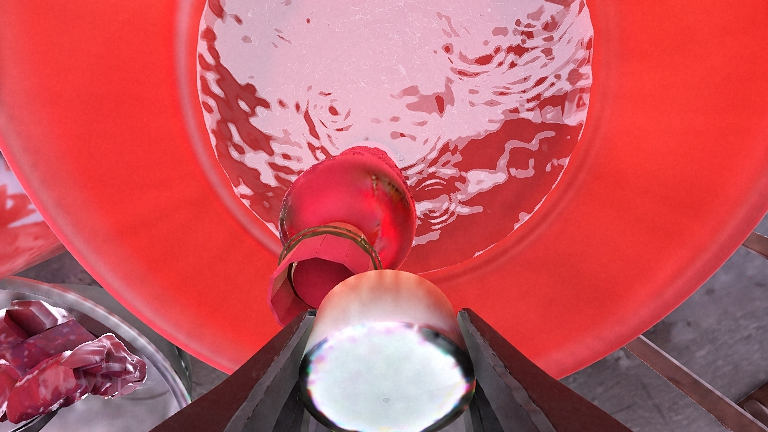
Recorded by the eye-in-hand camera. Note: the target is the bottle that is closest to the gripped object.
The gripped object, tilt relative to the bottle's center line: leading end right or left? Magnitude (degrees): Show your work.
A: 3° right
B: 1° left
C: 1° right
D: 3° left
Leading end at (385, 326)
20 mm back along its center line: (385, 382)
If it were straight, that would be at (383, 378)
The difference has a component of 3.3 px right
At about 3.75 px/mm, that's 3.3 / 3.75 = 0.9 mm
Its tail end leans asin(0.9 / 20) = 3° that way, so its leading end points left
Answer: D
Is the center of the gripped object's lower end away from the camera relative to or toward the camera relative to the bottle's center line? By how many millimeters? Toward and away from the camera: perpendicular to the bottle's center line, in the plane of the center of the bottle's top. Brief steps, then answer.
Leading end at (385, 326), bottle at (320, 302)
Gap along the axis ≈ 12.5 mm
Pushed straight on, it lands at (386, 303)
Its miss has a component of 12.7 px toward the camera
Scale that way ≈ 2.26 px/mm
Offset = 12.7 / 2.26 = 5.6 mm
Answer: Toward, 5.6 mm
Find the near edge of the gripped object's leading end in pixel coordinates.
(402, 269)
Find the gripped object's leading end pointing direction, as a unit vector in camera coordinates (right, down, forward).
[0.00, -0.40, 0.92]
